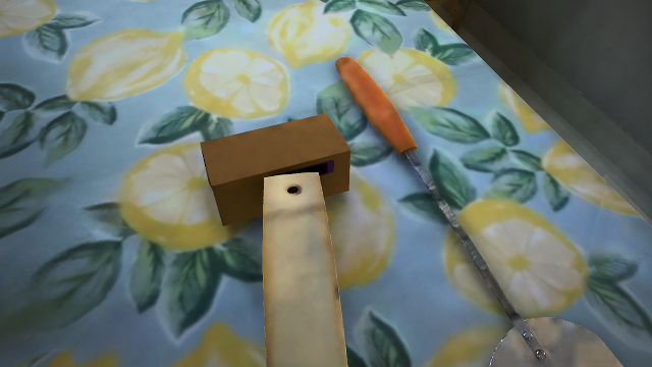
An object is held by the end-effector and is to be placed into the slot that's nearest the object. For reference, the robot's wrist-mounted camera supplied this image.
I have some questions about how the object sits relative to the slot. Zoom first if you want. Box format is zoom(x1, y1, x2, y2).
zoom(150, 90, 400, 340)
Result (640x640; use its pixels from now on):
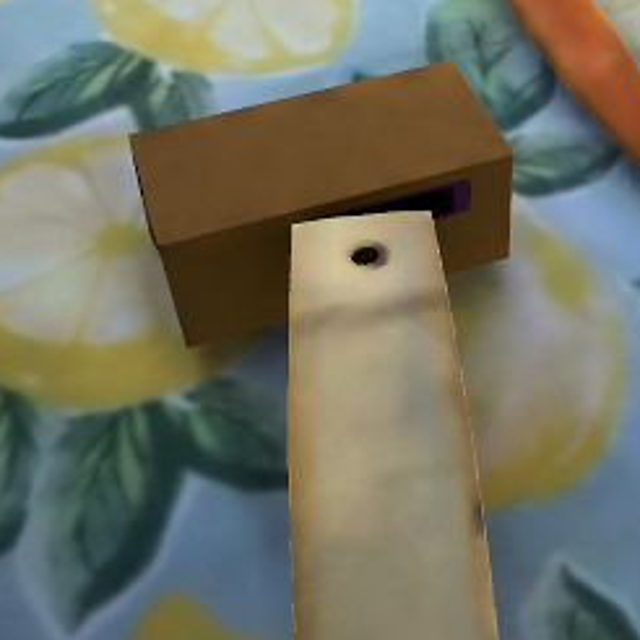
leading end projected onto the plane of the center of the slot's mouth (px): [353, 212]

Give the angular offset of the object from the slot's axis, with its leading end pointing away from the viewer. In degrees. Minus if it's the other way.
+10

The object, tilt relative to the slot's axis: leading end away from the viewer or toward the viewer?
away
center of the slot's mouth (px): [388, 217]

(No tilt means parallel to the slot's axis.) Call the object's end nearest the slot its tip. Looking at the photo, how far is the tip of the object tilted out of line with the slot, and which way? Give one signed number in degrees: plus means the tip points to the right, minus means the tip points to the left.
11°

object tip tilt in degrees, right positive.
11
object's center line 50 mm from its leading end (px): [379, 422]
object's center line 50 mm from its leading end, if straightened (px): [456, 431]
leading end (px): [359, 226]
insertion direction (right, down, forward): [-0.36, -0.65, 0.67]

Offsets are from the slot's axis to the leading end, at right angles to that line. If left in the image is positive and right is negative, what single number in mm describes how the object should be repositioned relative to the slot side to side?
-6 mm

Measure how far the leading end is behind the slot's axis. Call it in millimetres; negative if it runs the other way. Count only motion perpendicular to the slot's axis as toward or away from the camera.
-5

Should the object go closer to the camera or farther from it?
Farther
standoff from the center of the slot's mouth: 4 mm
